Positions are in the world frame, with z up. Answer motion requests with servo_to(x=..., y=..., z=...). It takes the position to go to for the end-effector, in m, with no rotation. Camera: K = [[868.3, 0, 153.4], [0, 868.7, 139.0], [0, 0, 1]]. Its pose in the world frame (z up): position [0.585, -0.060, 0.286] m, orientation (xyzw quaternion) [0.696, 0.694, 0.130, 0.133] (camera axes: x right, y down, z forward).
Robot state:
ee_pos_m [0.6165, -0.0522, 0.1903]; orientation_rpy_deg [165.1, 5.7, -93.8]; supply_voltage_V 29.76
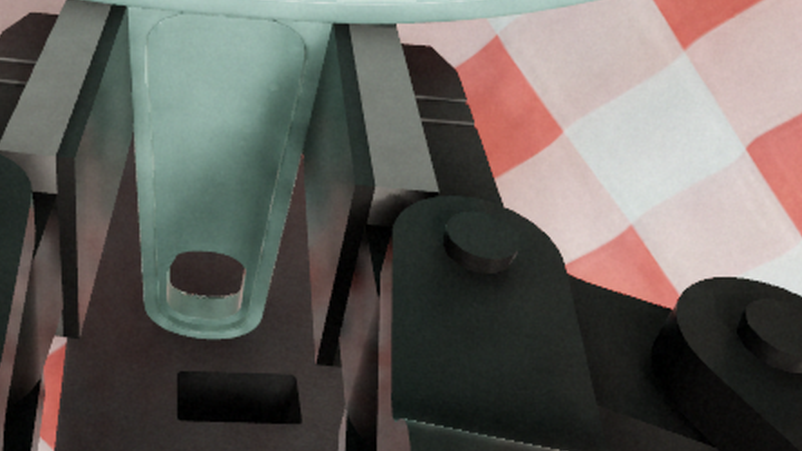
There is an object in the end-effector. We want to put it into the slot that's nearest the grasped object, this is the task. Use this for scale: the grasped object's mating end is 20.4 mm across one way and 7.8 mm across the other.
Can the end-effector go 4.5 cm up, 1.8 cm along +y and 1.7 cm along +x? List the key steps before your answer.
Now at [0.6165, -0.0522, 0.1903]
Move by [0.0170, 0.0180, 0.0450]
x: 0.6165 + 0.0170 = 0.6335
y: -0.0522 + 0.0180 = -0.0342
z: 0.1903 + 0.0450 = 0.2353
=> servo_to(x=0.6335, y=-0.0342, z=0.2353)

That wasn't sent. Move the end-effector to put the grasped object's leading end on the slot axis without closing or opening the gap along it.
servo_to(x=0.6170, y=-0.0437, z=0.1907)
